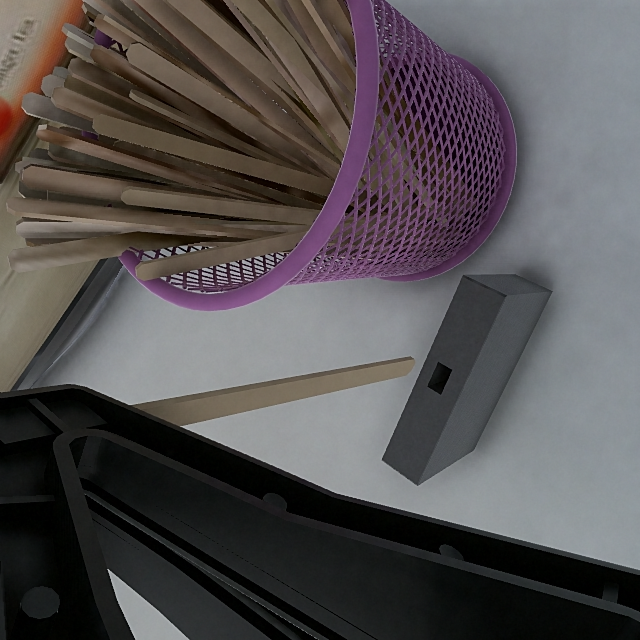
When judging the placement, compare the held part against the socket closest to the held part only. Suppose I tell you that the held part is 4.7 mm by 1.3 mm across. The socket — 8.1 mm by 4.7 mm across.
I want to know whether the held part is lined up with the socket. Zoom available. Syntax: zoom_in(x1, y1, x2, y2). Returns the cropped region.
zoom_in(320, 260, 520, 460)
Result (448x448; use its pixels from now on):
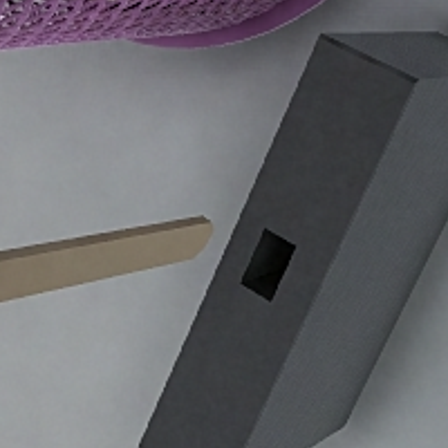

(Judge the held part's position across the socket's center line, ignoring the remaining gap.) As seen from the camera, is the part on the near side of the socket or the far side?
near

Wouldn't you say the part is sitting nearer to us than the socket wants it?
Yes

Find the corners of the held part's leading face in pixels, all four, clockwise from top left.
(209, 214), (218, 220), (199, 257), (190, 250)

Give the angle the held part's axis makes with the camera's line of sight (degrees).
29°

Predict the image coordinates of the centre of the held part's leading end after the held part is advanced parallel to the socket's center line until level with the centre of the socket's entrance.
(296, 210)

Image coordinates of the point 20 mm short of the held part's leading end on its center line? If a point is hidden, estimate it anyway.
(103, 256)

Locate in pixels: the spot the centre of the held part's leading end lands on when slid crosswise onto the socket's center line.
(173, 297)

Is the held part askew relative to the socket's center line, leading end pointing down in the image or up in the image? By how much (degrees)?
Down, 2°

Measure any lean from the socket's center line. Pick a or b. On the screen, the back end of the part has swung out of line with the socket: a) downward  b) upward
b

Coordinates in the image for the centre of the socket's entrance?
(267, 265)

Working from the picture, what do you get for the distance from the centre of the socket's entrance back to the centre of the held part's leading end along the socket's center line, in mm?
24.4 mm

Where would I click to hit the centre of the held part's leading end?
(204, 236)
